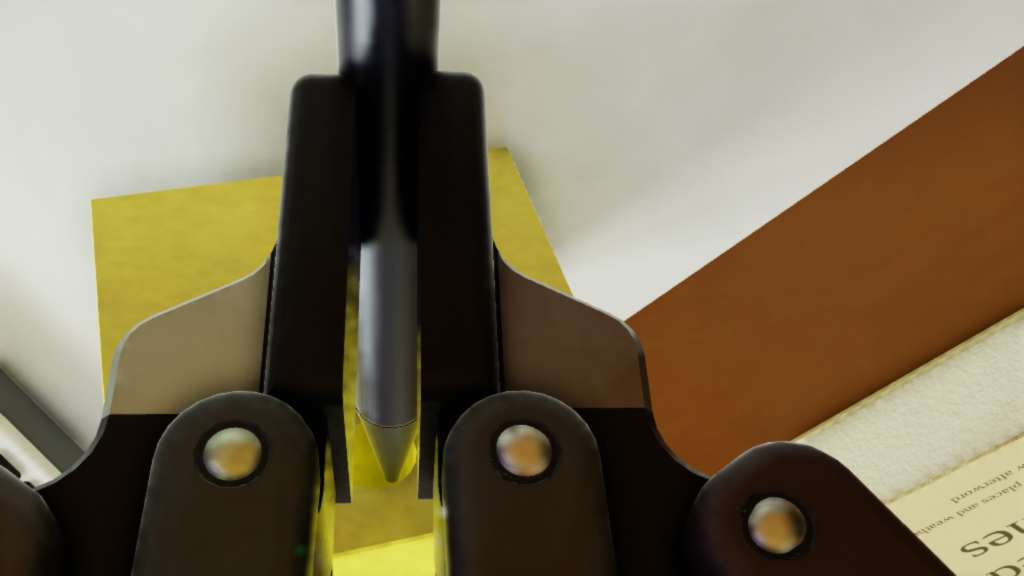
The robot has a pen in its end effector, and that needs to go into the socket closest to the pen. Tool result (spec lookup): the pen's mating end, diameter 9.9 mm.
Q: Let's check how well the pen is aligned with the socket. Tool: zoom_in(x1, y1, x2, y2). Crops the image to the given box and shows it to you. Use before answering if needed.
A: zoom_in(260, 276, 560, 576)
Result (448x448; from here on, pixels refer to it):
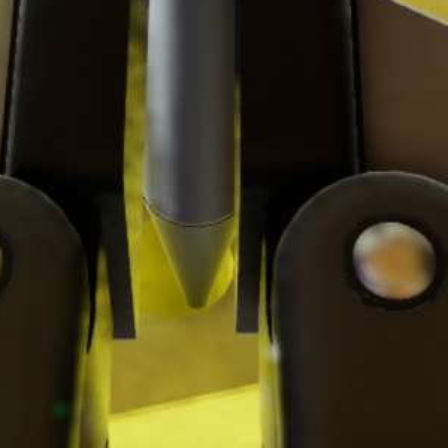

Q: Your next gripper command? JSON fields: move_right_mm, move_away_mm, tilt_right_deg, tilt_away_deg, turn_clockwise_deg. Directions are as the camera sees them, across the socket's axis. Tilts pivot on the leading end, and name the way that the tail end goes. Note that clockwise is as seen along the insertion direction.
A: {"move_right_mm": -2.5, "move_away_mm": 6.1, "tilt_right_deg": 1, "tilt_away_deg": 1, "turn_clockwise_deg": 0}

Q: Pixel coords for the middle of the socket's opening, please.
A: (172, 265)

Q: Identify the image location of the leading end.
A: (197, 298)

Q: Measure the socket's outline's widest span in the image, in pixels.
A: 124 px

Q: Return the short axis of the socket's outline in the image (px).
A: 101 px

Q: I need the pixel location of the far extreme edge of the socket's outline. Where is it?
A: (172, 215)

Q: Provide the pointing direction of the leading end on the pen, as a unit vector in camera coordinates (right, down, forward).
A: [-0.07, 0.68, 0.73]

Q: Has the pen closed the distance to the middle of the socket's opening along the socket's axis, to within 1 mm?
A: no

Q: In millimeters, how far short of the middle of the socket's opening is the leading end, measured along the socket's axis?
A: 3.3 mm

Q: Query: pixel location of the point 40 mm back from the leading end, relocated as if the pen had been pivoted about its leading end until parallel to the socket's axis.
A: (200, 23)

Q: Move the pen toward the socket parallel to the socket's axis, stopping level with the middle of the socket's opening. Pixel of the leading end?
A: (196, 316)
